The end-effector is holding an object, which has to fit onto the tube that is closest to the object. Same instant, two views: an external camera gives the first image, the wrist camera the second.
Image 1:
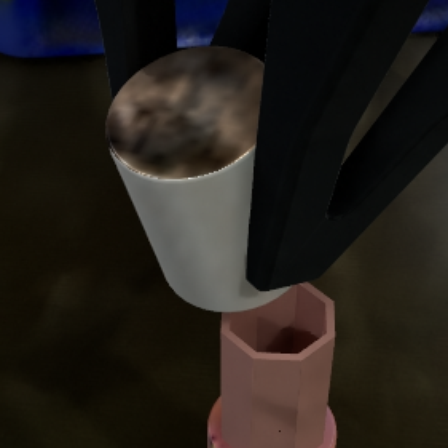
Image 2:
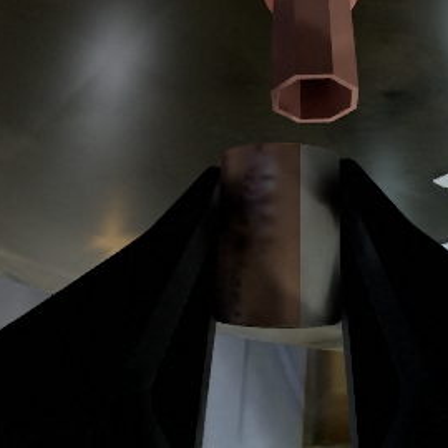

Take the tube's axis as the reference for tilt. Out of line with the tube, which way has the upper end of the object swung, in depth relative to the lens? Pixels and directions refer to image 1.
Toward the lens
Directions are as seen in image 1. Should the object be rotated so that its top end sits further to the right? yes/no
yes
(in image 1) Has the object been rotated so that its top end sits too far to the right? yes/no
no
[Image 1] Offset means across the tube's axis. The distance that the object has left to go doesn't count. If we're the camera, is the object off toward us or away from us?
away from us
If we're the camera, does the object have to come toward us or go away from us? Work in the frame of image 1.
toward us
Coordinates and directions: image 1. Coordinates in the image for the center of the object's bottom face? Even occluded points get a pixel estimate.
x=236, y=249
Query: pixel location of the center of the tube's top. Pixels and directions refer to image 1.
x=277, y=316
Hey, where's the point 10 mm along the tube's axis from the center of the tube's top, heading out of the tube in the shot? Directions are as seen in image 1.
x=279, y=277
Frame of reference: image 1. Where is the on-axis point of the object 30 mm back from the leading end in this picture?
x=198, y=134
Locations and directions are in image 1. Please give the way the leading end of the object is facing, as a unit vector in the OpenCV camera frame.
[0.33, 0.55, 0.77]
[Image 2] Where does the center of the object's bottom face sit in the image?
x=280, y=156
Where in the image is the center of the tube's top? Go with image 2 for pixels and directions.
x=314, y=100
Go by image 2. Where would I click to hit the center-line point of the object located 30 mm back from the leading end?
x=278, y=295
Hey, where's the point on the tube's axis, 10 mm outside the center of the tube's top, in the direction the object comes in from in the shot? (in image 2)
x=316, y=138
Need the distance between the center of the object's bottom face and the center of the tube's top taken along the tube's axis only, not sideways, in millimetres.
12.8 mm
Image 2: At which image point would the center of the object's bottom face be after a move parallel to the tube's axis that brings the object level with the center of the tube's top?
x=280, y=107
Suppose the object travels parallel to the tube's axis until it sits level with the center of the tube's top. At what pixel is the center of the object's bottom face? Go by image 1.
x=235, y=299
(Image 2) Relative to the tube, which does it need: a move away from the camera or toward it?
toward
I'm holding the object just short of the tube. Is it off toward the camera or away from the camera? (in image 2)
It's off away from the camera.
